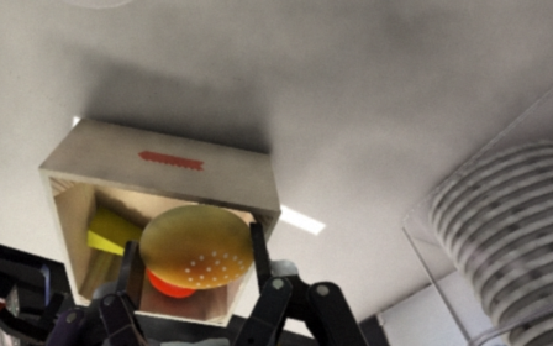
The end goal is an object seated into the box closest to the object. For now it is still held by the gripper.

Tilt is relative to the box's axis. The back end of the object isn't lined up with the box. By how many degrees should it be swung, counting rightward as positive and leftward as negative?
-4.8°
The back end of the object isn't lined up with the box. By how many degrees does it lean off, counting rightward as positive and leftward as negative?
+4.8°
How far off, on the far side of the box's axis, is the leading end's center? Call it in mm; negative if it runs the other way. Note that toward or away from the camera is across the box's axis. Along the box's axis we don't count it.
-33
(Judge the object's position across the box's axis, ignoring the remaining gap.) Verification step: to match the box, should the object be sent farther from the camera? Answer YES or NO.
YES
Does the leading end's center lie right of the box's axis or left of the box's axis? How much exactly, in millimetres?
right, 24 mm
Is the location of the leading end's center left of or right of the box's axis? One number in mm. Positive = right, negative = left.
+24
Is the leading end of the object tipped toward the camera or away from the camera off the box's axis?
toward
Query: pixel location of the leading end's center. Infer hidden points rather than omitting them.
x=197, y=245
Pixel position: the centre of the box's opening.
x=157, y=268
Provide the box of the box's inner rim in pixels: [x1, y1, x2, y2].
[48, 175, 273, 324]
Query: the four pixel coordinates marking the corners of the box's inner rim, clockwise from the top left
x=48, y=175, x=273, y=216, x=223, y=324, x=79, y=302
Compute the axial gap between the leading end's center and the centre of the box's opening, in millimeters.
3 mm
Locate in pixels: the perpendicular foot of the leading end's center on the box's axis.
x=156, y=271
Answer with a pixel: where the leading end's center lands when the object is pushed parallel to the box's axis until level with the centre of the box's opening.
x=198, y=241
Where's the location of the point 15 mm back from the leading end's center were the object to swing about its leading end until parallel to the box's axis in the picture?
x=195, y=263
